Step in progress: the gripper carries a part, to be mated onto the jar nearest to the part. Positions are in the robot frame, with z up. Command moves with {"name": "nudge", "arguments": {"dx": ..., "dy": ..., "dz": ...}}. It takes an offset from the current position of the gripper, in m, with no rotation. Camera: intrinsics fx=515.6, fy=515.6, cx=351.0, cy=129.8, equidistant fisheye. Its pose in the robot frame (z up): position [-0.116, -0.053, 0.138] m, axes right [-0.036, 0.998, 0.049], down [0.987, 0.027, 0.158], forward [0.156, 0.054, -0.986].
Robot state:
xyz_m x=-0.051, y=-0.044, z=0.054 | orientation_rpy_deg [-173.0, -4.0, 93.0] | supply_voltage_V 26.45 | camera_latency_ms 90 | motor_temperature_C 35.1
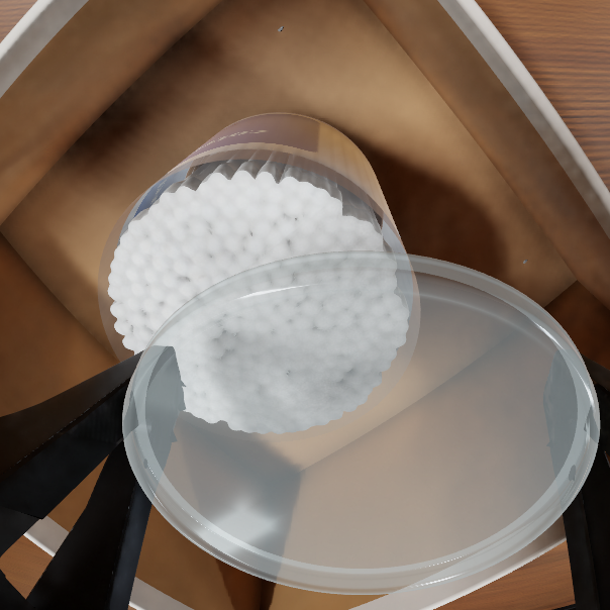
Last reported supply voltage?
26.45 V
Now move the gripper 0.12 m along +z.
{"name": "nudge", "arguments": {"dx": 0.000, "dy": 0.000, "dz": 0.120}}
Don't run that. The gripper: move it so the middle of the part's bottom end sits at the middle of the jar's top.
{"name": "nudge", "arguments": {"dx": -0.006, "dy": -0.022, "dz": -0.037}}
